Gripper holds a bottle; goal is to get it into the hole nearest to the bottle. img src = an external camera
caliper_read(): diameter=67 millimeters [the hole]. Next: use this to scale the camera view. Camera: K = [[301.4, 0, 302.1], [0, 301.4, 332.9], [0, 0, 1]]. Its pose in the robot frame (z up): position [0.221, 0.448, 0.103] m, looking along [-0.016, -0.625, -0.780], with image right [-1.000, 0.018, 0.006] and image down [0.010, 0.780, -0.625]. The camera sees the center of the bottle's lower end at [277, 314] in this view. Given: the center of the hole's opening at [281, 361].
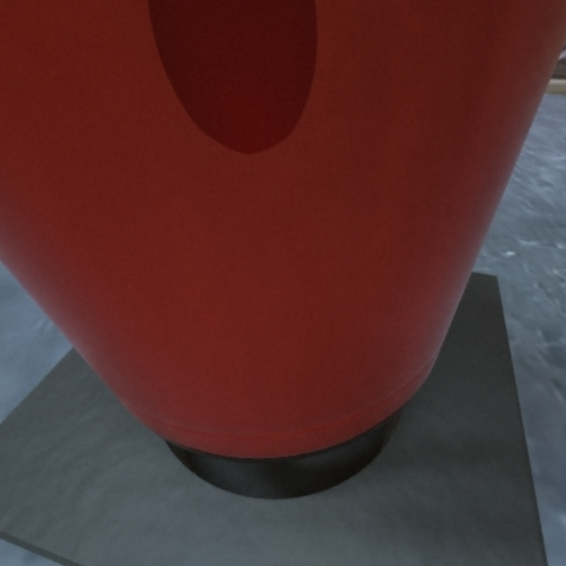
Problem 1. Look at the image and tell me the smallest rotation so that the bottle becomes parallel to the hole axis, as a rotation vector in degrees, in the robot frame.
[-7, -3, 0]

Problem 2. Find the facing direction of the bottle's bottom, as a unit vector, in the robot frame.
[-0.05, 0.12, -0.99]

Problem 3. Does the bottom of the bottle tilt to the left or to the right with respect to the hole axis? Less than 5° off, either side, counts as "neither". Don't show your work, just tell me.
neither

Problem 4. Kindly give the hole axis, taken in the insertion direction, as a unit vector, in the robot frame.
[0.00, 0.00, -1.00]

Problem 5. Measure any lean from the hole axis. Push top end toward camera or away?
toward

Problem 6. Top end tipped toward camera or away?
away

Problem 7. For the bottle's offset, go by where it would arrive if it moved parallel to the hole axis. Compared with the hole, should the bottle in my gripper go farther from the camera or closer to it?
It should go farther from the camera.

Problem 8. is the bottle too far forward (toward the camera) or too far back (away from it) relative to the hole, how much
too far forward, 1 mm

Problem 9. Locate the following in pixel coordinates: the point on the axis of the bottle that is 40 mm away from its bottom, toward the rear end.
[242, 73]

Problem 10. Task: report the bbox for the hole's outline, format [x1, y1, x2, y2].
[153, 279, 405, 499]

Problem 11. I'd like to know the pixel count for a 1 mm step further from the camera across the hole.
3.1

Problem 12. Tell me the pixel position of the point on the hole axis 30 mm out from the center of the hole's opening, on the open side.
[273, 276]

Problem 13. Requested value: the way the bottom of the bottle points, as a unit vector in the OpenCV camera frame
[0.05, 0.71, 0.70]

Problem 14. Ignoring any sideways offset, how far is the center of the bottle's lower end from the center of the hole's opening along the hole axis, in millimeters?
20 mm

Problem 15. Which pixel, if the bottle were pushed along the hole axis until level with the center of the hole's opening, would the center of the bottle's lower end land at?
[281, 364]
